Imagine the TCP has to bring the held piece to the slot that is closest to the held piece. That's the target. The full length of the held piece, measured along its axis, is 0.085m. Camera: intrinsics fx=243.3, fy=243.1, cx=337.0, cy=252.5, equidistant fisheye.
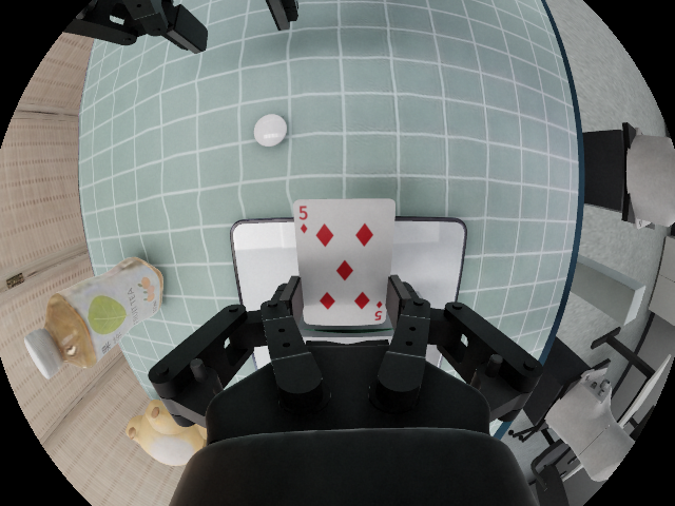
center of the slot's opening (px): [354, 331]
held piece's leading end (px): [344, 324]
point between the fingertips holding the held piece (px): [344, 291]
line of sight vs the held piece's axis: 49°
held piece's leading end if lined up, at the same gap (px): [354, 323]
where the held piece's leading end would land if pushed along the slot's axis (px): [344, 333]
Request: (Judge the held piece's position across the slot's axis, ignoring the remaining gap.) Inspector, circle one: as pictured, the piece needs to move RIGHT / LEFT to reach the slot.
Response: Right
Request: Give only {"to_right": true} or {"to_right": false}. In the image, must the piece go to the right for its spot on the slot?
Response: {"to_right": true}
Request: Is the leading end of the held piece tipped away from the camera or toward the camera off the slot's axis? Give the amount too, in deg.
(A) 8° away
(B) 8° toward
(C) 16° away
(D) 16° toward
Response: A
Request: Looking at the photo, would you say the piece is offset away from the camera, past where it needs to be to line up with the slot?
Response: No
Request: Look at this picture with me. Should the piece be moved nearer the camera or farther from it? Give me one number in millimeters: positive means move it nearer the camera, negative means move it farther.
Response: -2.2 mm
